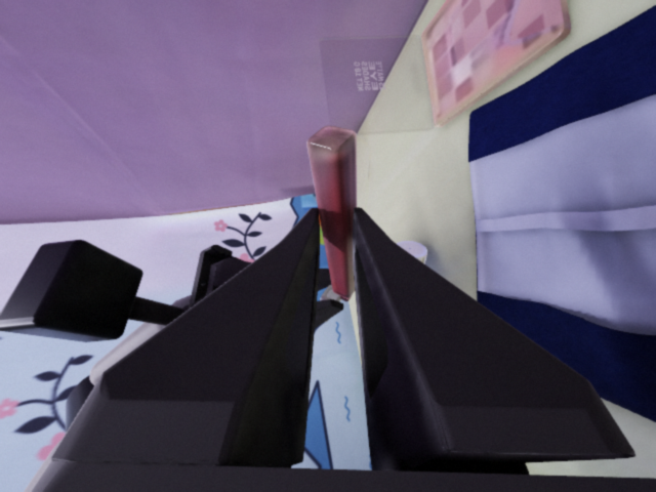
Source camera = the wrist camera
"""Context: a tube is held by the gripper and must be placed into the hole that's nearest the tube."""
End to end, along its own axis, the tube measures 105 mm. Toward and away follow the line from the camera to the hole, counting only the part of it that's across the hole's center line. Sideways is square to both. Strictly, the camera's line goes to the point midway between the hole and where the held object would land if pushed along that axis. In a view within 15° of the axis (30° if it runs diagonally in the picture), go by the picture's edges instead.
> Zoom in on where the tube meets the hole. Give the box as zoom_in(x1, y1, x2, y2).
zoom_in(270, 240, 380, 350)
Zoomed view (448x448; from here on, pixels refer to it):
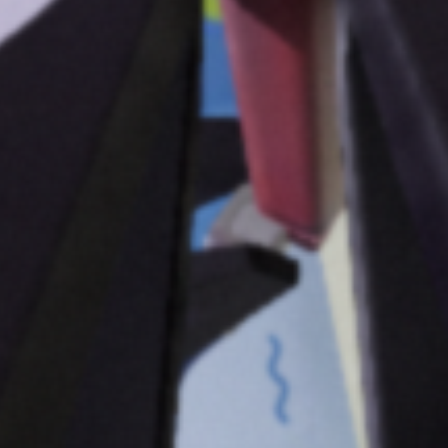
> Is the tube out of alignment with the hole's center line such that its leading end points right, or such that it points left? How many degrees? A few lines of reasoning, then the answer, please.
Leading end at [308, 231]
50 mm back along its center line: [290, 39]
If it were straight, that would be at [398, 81]
The difference has a component of 115.6 px left
At about 8.64 px/mm, that's 115.6 / 8.64 = 13.4 mm
Its rear end leans asin(13.4 / 50) = 16° that way, so its leading end points right
So: right, 16°
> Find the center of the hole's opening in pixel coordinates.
[256, 226]
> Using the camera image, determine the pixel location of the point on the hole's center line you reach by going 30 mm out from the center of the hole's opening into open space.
[291, 148]
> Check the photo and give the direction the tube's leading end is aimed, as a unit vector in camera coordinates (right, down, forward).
[0.10, 0.62, 0.78]
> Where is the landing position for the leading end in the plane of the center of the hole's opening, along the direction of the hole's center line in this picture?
[304, 237]
